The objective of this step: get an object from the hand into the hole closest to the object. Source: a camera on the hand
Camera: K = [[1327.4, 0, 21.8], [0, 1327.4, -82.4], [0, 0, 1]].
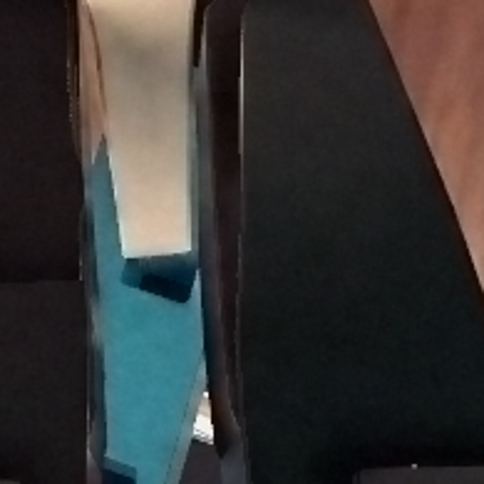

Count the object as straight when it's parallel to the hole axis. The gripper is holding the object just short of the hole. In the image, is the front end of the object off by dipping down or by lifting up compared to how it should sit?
down
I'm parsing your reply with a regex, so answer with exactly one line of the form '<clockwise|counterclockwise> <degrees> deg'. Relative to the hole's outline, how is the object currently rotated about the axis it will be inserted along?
counterclockwise 20.6 deg
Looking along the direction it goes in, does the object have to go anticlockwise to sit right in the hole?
No
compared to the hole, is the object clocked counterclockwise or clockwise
counterclockwise
